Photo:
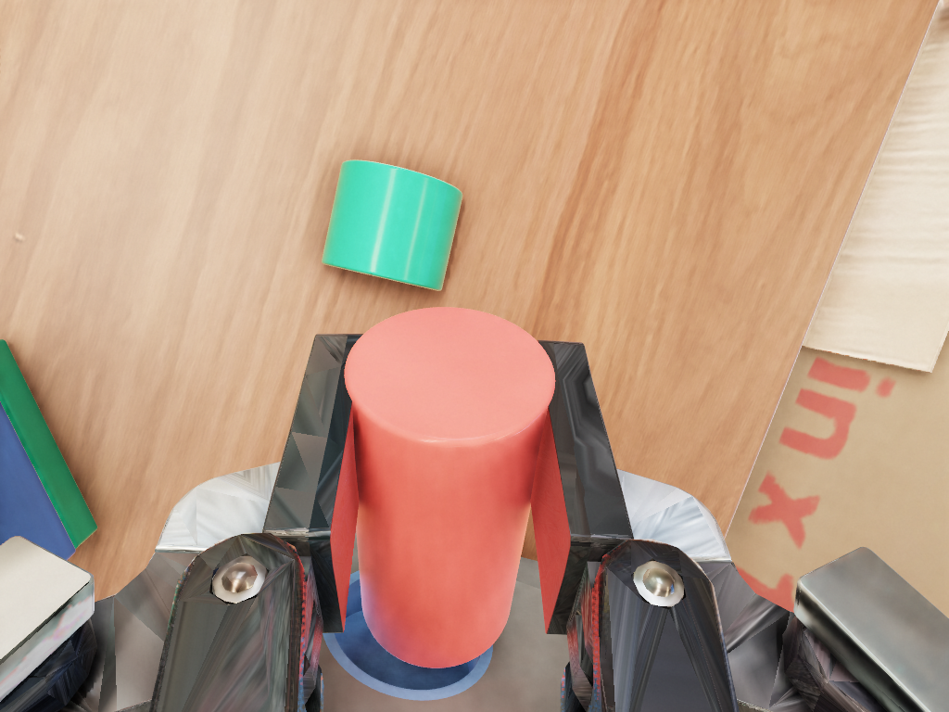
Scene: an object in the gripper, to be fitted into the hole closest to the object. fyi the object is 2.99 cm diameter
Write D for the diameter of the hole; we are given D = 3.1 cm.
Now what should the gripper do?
Swing the object's tail end 8 degrees right and 21 degrees farther from the camera, pivoting on its leading end. Shift the object 3.6 mm left and 2.2 mm closer to the camera. Then slide it straight in.
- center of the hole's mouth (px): (409, 624)
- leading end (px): (436, 595)
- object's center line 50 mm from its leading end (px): (447, 419)
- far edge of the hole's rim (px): (425, 576)
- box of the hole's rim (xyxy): [332, 571, 482, 689]
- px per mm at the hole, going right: 4.9
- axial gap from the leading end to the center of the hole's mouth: 7.2 mm
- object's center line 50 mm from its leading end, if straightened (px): (507, 372)
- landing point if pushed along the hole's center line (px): (428, 622)
